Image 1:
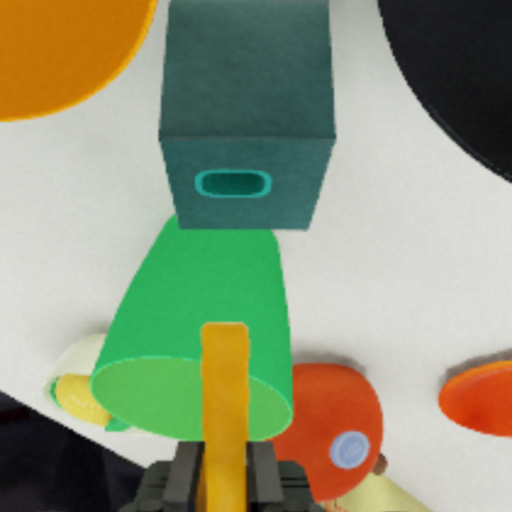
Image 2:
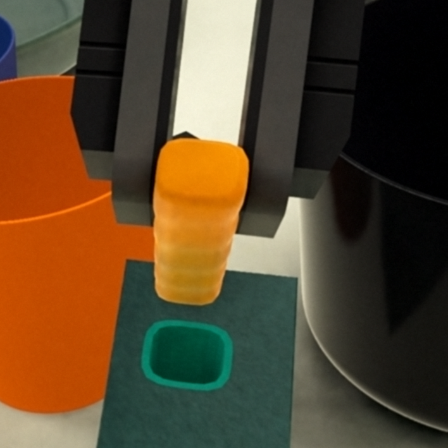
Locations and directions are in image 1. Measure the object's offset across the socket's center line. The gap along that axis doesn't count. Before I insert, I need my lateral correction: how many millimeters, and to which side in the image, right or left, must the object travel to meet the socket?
2 mm, right
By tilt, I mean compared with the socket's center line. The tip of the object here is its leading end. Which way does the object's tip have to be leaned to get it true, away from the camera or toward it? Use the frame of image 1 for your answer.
Away
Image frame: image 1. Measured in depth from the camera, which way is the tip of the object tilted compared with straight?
Toward the camera
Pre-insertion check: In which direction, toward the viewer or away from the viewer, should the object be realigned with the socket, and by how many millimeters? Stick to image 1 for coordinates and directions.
Toward the viewer, 4 mm
